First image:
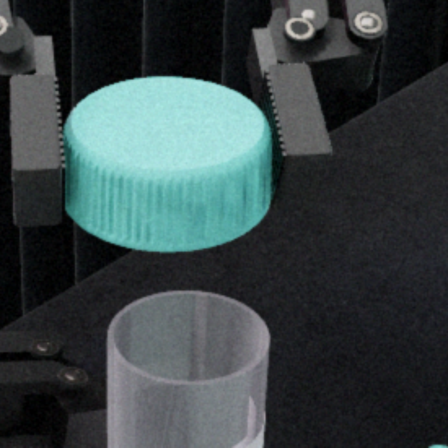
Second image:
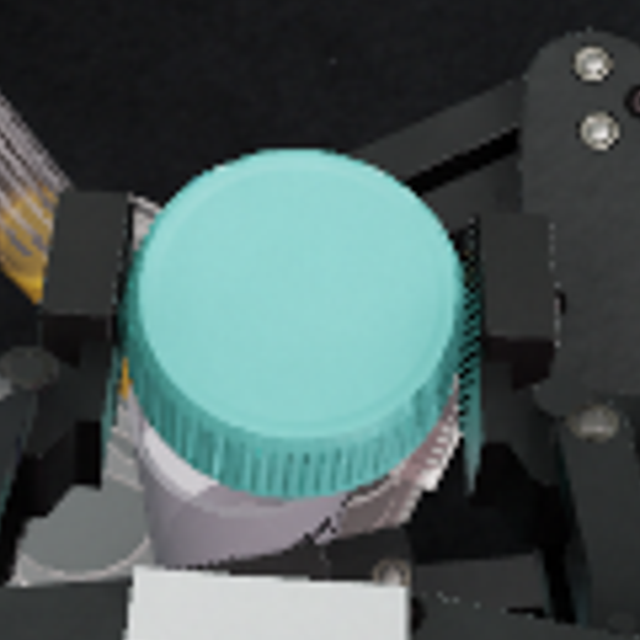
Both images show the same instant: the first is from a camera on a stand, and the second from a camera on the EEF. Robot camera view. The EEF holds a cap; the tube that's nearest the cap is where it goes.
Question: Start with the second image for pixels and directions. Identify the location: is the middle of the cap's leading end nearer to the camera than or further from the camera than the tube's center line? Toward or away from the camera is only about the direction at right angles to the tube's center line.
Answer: Nearer
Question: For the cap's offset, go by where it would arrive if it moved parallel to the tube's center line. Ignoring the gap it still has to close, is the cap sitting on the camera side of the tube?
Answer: Yes
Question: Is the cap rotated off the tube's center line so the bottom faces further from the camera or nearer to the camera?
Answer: Nearer
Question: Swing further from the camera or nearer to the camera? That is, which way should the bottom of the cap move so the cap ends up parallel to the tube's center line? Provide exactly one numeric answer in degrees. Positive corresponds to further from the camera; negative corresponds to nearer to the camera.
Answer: 3
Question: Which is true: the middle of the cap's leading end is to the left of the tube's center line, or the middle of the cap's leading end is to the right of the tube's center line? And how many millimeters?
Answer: Right, 4.1 mm
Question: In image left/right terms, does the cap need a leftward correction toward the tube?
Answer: Yes
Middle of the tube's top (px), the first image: [188, 334]
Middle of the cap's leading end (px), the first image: [166, 193]
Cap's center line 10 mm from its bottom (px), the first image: [167, 141]
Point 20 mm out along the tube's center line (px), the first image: [191, 235]
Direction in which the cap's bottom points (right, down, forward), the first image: [-0.04, 0.87, 0.48]
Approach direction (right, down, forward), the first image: [-0.04, 0.90, 0.44]
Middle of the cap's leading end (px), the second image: [291, 344]
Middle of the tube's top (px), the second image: [248, 403]
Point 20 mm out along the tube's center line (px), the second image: [252, 346]
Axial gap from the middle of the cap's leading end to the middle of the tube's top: 27.1 mm
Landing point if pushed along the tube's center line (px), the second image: [282, 421]
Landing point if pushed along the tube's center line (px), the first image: [164, 329]
